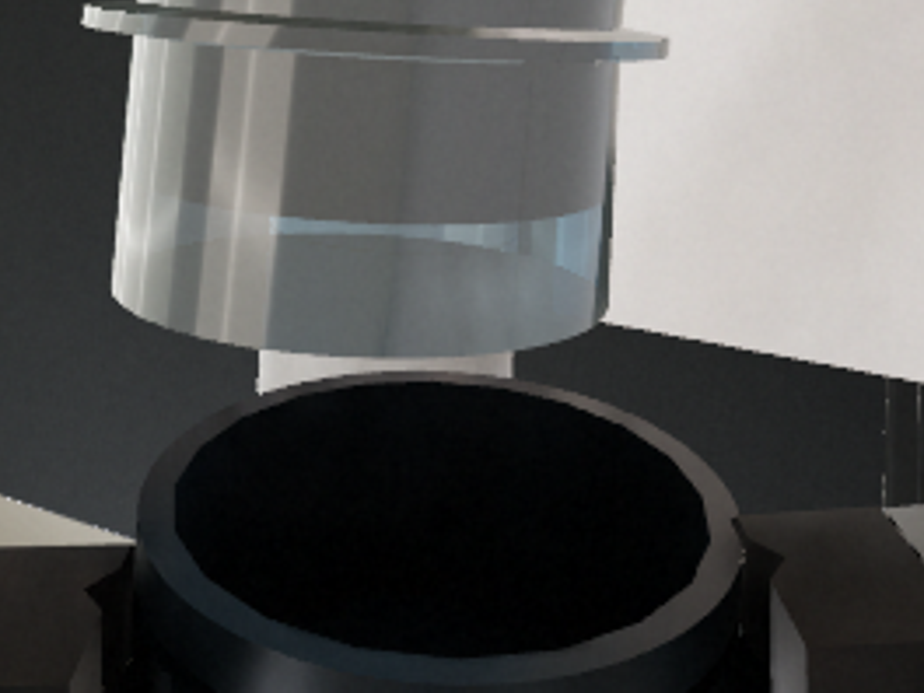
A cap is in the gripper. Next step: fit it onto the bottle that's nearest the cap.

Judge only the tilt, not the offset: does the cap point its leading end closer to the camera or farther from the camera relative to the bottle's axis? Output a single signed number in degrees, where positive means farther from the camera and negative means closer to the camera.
-6
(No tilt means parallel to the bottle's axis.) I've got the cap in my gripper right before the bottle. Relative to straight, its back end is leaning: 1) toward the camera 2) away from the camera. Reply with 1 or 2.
2
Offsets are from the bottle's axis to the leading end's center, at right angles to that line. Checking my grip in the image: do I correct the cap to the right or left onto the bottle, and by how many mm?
Left, 6 mm
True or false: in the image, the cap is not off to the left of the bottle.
True
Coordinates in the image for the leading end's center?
(442, 489)
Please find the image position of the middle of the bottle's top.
(363, 284)
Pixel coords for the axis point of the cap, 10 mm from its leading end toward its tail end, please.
(433, 640)
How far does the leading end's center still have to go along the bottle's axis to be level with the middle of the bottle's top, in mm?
13 mm
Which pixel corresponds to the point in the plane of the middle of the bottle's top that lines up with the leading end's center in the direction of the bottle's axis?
(455, 289)
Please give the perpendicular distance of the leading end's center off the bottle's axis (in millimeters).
6
